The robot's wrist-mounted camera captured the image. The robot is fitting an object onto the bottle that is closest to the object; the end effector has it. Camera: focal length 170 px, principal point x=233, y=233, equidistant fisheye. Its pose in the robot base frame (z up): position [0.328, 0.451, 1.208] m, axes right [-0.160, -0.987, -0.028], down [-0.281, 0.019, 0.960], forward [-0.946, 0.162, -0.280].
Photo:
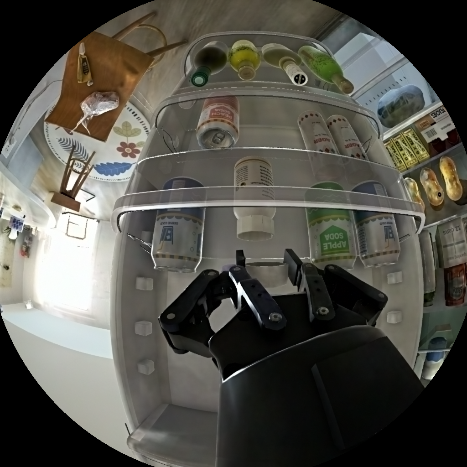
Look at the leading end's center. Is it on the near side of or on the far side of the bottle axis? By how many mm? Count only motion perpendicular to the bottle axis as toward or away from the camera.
Unclear from this view: probably between 15 mm to the near side and 1 mm to the far side. A closer look or another angle would help.
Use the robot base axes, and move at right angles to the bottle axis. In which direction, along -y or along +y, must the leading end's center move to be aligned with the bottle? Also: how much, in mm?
10 mm +y
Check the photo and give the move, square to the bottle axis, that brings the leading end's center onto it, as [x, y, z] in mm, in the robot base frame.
[-0.8, 9.5, 0.0]
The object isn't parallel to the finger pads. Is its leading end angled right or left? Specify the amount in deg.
0°
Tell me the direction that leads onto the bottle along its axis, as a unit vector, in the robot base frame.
[0.00, 0.00, -1.00]
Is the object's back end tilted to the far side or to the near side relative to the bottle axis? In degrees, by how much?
12° to the far side
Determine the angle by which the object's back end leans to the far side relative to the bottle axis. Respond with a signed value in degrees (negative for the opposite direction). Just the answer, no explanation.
12
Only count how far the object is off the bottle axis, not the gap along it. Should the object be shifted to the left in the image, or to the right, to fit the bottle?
It should be shifted to the left.
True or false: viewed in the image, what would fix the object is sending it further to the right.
False
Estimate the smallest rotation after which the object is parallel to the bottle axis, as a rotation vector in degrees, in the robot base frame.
[0, 12, 0]
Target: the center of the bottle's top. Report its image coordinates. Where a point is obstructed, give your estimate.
x=255, y=236
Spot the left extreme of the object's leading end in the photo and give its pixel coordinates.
x=242, y=263
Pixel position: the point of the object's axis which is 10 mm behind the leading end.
x=265, y=274
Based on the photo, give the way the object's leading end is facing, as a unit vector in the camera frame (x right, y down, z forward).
[0.00, -1.00, 0.08]
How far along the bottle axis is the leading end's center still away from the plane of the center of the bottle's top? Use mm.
27 mm
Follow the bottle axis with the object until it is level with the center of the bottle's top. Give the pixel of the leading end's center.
x=264, y=236
